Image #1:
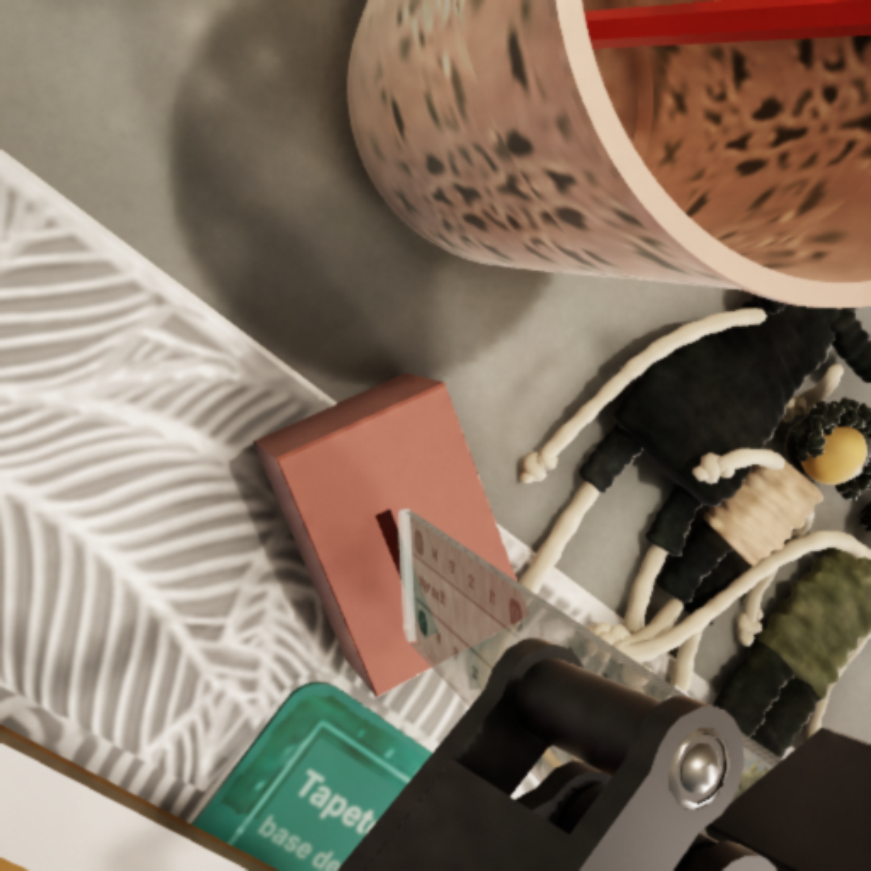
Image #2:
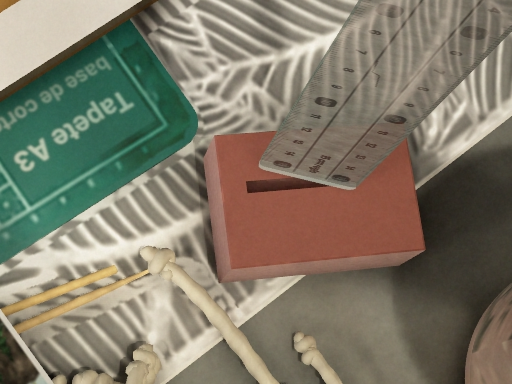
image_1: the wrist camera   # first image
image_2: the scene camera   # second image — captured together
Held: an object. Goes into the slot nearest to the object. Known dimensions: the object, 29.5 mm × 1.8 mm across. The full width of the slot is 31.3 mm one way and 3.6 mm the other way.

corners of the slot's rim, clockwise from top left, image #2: (245, 181), (347, 172), (349, 184), (247, 193)

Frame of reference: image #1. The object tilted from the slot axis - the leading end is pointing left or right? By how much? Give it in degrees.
1 deg right

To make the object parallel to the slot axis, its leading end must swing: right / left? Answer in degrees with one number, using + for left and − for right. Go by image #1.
1
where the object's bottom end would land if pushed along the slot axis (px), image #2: (303, 179)
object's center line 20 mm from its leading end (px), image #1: (434, 598)
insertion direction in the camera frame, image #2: [-0.18, 0.25, 0.95]
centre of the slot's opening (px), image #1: (407, 574)
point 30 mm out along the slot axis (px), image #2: (322, 154)

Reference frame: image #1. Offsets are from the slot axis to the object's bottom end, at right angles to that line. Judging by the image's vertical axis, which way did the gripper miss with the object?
Up

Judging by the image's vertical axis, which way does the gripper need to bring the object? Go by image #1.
Down
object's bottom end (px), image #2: (305, 176)
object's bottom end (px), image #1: (404, 572)
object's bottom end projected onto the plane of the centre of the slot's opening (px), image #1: (400, 569)

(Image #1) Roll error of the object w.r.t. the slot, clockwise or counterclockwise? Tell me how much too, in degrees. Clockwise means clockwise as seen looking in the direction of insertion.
19 deg clockwise

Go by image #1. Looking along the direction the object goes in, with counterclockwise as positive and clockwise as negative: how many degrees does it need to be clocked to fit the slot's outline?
19°
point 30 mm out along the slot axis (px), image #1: (457, 614)

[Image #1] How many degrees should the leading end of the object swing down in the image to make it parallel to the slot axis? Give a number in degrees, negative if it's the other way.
0
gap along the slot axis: 2.7 mm
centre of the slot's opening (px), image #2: (298, 182)
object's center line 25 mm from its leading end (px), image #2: (326, 150)

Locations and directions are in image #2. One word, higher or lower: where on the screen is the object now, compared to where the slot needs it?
higher
